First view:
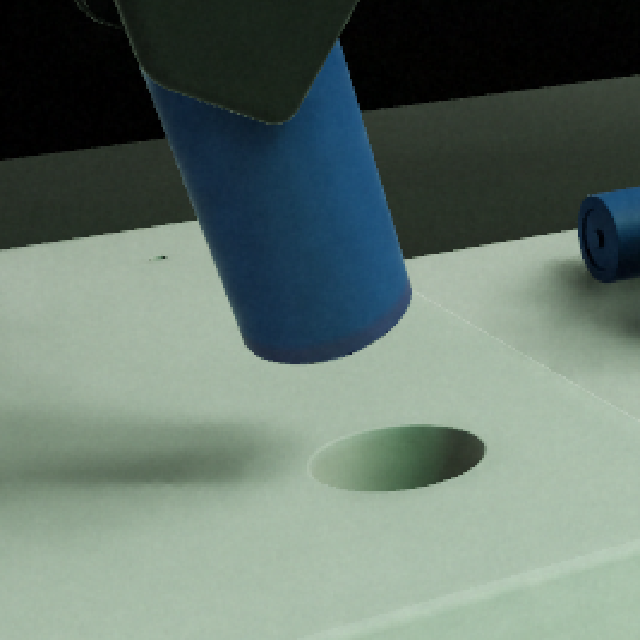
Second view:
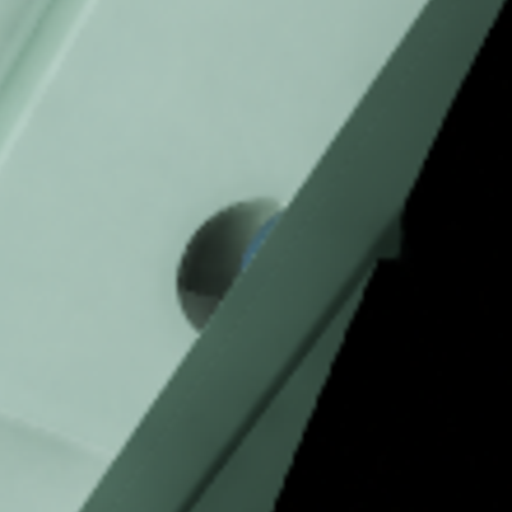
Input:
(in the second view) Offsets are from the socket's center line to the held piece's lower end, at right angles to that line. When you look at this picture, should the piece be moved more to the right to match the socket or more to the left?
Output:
left
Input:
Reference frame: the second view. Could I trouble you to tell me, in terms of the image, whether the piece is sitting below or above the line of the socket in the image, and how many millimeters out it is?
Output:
Above, 5.5 mm
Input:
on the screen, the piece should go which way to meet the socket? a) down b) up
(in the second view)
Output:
a
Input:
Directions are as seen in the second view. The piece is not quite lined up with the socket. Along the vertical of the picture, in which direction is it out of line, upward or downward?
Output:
Upward
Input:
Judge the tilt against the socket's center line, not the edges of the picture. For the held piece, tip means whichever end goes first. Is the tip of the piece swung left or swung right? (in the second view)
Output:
It's swung right.
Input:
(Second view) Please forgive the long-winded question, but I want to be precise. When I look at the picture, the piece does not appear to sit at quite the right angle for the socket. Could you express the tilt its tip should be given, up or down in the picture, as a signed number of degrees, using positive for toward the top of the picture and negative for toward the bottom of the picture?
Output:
+20°
